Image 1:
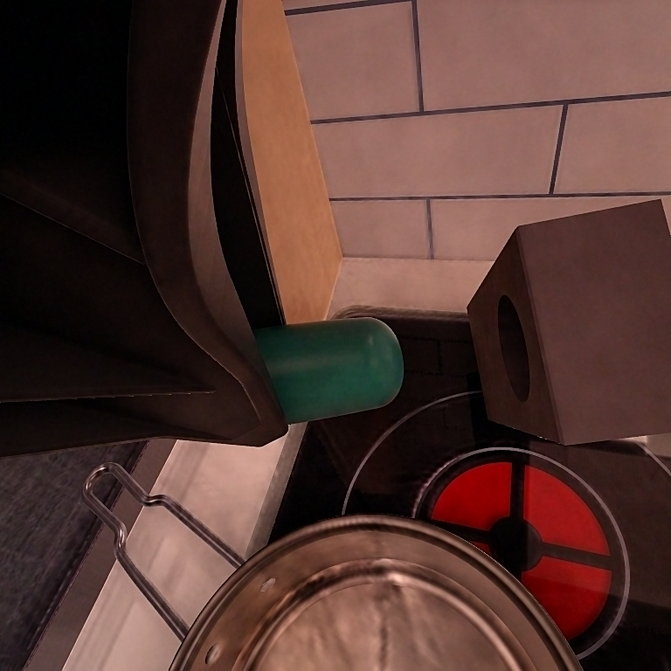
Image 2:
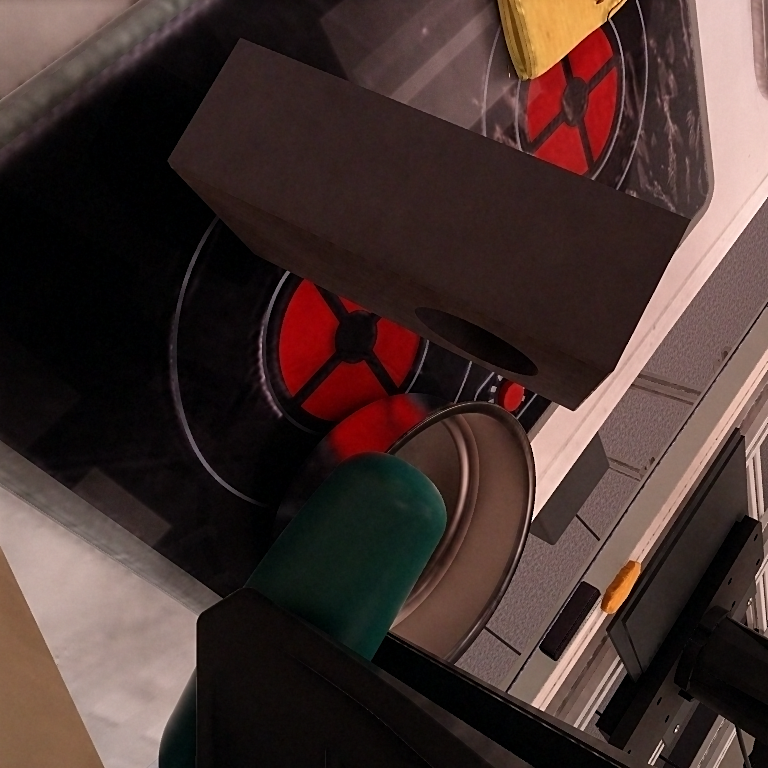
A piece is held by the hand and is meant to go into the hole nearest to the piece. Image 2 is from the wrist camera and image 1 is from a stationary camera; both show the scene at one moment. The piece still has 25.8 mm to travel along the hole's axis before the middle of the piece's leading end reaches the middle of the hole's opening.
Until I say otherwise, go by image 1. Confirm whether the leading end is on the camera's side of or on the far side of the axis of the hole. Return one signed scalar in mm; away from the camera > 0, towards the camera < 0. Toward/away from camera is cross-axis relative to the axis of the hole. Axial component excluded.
-0.1

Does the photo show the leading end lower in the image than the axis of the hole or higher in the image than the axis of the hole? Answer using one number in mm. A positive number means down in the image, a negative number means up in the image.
-1.9

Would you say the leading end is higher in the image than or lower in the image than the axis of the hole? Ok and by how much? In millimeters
Higher, 1.9 mm

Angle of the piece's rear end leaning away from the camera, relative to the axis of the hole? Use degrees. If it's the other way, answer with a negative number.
3

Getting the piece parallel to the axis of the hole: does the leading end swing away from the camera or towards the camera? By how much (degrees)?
Away, 3 deg
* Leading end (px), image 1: (402,357)
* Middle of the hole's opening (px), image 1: (512,348)
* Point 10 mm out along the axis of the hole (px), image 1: (469,355)
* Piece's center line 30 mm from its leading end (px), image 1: (286,375)
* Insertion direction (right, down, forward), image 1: [0.98, -0.16, -0.14]
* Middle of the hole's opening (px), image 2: (475,342)
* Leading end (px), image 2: (410,464)
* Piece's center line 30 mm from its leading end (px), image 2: (322,608)
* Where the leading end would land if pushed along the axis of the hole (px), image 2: (476,340)
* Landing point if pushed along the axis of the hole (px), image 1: (511,340)

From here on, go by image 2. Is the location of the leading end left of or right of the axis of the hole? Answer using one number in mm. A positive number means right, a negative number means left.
0.0
